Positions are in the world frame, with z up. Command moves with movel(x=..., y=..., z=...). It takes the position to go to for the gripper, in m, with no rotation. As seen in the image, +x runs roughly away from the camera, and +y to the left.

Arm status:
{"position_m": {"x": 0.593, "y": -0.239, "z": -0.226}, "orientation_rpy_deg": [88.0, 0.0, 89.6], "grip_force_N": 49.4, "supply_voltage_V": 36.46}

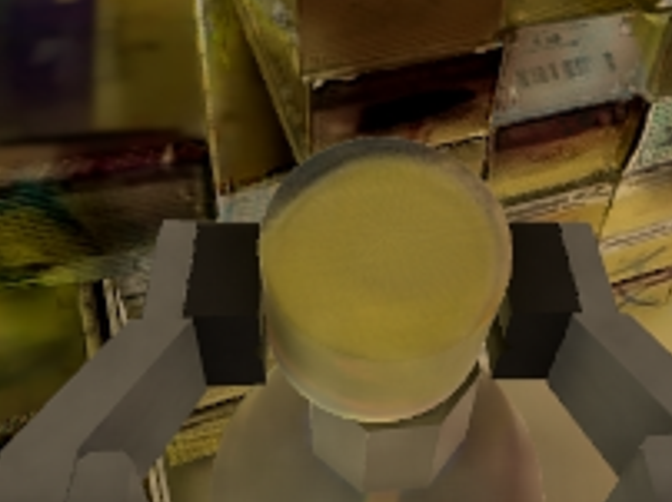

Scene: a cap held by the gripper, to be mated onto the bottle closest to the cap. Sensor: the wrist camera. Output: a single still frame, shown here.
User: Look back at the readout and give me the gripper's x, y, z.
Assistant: {"x": 0.593, "y": -0.239, "z": -0.226}
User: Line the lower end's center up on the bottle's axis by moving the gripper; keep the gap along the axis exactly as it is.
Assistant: movel(x=0.590, y=-0.242, z=-0.226)
